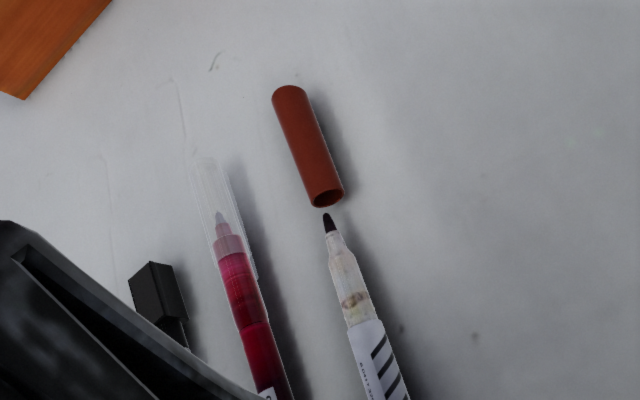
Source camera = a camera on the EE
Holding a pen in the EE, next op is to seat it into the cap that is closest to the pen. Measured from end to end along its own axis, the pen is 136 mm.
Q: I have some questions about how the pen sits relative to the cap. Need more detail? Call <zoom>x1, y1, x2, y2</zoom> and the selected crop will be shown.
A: <zoom>270, 150, 430, 310</zoom>
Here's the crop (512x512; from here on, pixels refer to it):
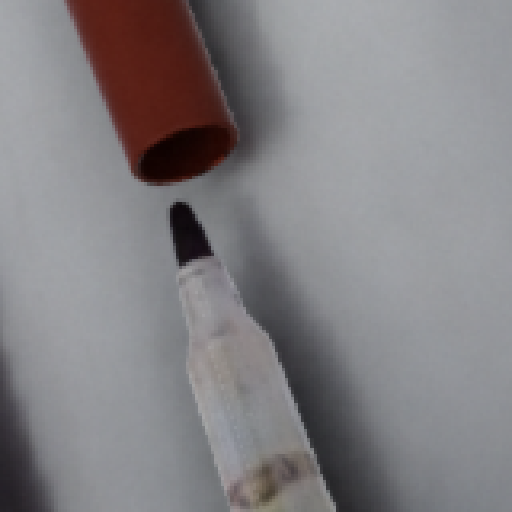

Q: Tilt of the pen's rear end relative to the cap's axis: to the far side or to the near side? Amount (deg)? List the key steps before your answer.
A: Leading end at (176, 202)
20 mm back along its center line: (241, 391)
If it were straight, that would be at (248, 389)
The difference has a component of 0.6 px to the near side
At about 3.74 px/mm, that's 0.6 / 3.74 = 0.2 mm
Its rear end leans asin(0.2 / 20) = 1° that way, so its leading end points to the far side
=> 1° to the near side

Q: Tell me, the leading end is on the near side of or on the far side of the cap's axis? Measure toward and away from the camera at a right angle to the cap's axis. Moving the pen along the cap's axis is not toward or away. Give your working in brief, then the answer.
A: Leading end at (176, 202), cap at (185, 155)
Gap along the axis ≈ 3.5 mm
Pushed straight in, it lands at (164, 171)
Its miss has a component of 7.8 px to the far side
Scale that way ≈ 4.75 px/mm
Offset = 7.8 / 4.75 = 1.6 mm
=> Far side

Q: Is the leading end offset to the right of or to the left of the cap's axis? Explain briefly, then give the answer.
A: Leading end at (176, 202), cap at (185, 155)
Gap along the axis ≈ 3.5 mm
Pushed straight in, it lands at (164, 171)
Its miss has a component of 25.5 px left
Scale that way ≈ 10.46 px/mm
Offset = 25.5 / 10.46 = 2.4 mm
=> Left
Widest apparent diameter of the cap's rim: 97 px
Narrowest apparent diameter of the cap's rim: 44 px
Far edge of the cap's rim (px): (193, 175)
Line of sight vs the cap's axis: 63°
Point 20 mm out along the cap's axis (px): (258, 339)
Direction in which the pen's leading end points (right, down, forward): [-0.29, -0.84, 0.46]
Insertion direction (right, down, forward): [-0.32, -0.83, 0.46]
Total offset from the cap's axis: 2.9 mm
